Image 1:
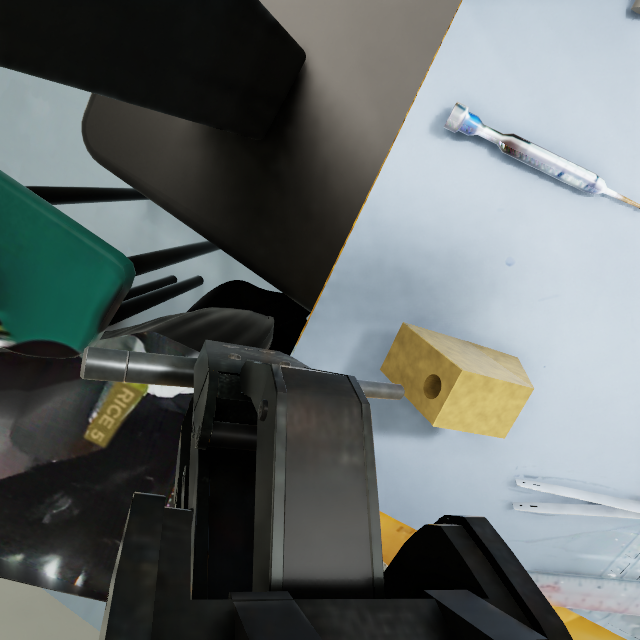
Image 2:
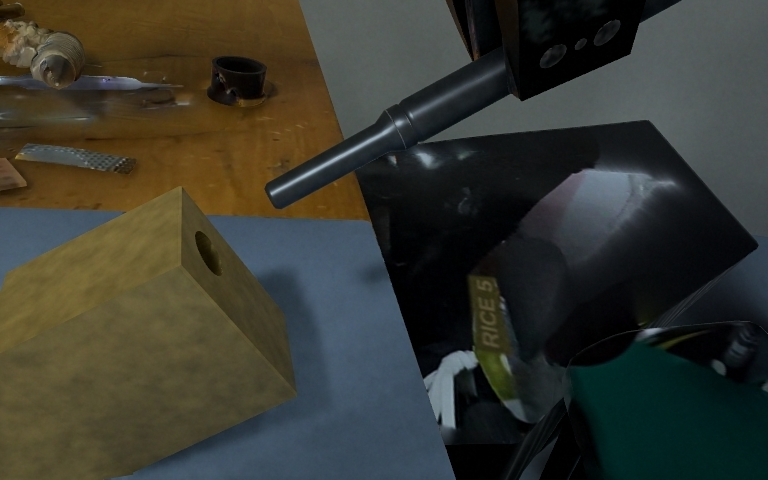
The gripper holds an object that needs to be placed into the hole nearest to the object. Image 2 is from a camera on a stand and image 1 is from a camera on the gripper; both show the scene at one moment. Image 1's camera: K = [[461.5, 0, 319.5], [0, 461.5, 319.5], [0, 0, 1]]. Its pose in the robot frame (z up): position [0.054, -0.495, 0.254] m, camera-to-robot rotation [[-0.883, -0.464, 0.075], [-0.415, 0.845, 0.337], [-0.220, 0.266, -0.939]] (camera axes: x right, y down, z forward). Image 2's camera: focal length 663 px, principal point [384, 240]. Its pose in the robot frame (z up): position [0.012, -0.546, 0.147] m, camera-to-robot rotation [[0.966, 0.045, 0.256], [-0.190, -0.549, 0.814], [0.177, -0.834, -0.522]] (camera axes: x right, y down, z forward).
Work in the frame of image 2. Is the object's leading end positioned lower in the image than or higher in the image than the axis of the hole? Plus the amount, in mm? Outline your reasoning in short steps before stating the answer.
Leading end at [270, 198], hole at [209, 253]
Gap along the axis ≈ 17.2 mm
Pushed straight in, it lands at [201, 232]
Its miss has a component of 22.3 px up in the image
Scale that way ≈ 4.58 px/mm
Offset = 22.3 / 4.58 = 4.9 mm
Answer: 4.9 mm higher

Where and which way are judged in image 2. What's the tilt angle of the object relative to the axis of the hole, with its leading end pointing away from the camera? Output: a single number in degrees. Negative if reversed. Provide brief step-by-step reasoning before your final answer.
If it were straight, the object would be seen about 78° from end-on
It's seen about 84° from end-on
Its back end leans 84 - 78 = 6° away from the camera, so its leading end points toward the camera
Answer: -6

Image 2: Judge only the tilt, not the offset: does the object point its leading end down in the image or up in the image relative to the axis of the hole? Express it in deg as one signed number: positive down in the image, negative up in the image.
2

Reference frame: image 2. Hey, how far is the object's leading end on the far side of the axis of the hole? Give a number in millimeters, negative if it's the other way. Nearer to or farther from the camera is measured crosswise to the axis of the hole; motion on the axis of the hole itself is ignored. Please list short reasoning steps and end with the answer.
Image 2: leading end at [270, 198], hole at [209, 253]
Image 1: leading end at [400, 392], hole at [432, 386]
Let g be the gap along the axis, d the offset away from image 2's camera, and s the offset downward in image 2
s ≈ -4.9 mm
In image 2 it looks 16.9 mm out along the axis: 0.95 g + 0.32 d + 0.01 s = 16.9
In image 1 it looks 5.1 mm across the axis (down is positive): 0.55 d - 0.84 s = 5.1
Solving: g = 17.2 mm, d = 1.8 mm
Answer: 1.8

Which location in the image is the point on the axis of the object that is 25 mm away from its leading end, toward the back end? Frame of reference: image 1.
[348, 387]

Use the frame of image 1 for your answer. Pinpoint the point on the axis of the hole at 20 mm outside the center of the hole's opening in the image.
[396, 378]

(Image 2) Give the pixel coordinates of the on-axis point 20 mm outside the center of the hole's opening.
[290, 213]

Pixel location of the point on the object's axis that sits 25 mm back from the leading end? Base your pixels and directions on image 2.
[370, 143]

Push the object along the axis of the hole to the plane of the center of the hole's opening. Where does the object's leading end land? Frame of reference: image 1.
[431, 398]

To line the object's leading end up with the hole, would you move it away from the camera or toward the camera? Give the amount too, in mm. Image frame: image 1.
1.0 mm away

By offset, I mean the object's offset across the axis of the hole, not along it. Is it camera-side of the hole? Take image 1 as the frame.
Yes.

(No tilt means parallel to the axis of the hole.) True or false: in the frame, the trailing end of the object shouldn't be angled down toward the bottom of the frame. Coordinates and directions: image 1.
True

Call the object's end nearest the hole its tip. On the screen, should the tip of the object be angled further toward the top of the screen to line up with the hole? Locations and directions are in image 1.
No

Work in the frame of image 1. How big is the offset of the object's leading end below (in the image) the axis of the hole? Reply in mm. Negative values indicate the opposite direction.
5.1

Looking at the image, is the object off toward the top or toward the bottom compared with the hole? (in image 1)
It's off toward the bottom of the image.
